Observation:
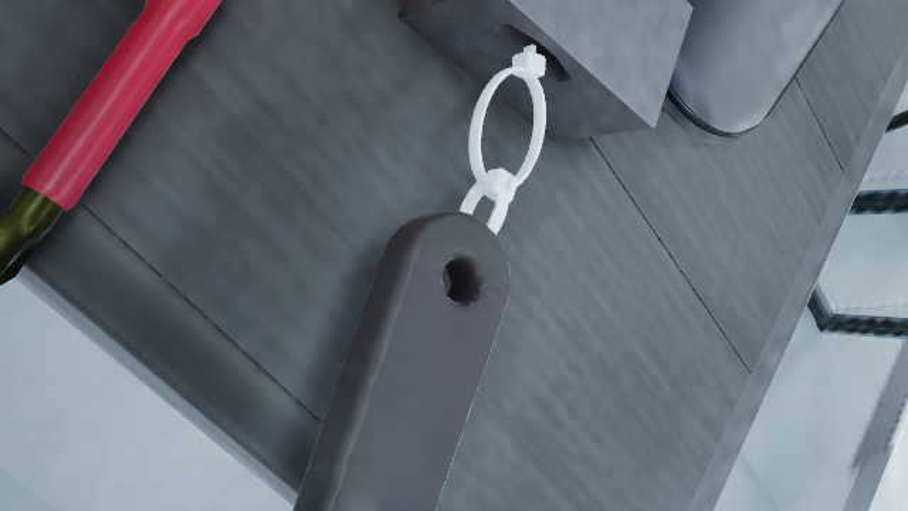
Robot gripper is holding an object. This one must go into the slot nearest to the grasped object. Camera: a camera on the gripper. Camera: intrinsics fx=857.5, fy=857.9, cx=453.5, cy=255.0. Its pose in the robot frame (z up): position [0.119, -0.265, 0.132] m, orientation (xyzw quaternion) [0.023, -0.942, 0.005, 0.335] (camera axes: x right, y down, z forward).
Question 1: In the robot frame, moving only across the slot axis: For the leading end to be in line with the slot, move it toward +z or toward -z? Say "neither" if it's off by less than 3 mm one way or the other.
neither
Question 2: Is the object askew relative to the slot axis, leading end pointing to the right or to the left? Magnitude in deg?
2° left
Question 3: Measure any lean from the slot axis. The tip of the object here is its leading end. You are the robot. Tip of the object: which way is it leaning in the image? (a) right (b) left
b
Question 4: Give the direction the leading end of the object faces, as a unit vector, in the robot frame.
[-0.38, -0.92, -0.04]
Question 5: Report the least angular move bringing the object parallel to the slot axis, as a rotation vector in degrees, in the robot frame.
[-2, 1, 0]
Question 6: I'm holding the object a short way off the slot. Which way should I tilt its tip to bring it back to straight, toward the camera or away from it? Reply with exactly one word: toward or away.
toward
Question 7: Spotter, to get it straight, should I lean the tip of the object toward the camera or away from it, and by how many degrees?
Toward the camera, 2°
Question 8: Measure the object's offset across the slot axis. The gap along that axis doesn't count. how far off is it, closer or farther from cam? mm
closer, 2 mm
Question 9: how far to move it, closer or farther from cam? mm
farther, 2 mm
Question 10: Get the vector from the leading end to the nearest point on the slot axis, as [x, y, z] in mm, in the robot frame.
[-1.1, 0.5, -1.4]
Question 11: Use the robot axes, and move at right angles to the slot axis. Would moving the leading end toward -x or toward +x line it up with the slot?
-x
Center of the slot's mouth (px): (533, 54)
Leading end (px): (534, 49)
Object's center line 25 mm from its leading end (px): (493, 171)
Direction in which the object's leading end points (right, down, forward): [0.31, -0.90, 0.30]
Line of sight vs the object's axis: 58°
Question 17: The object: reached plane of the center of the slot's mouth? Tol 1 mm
Yes
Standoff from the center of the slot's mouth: 0 mm
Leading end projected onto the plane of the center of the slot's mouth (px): (534, 49)
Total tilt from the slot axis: 2°
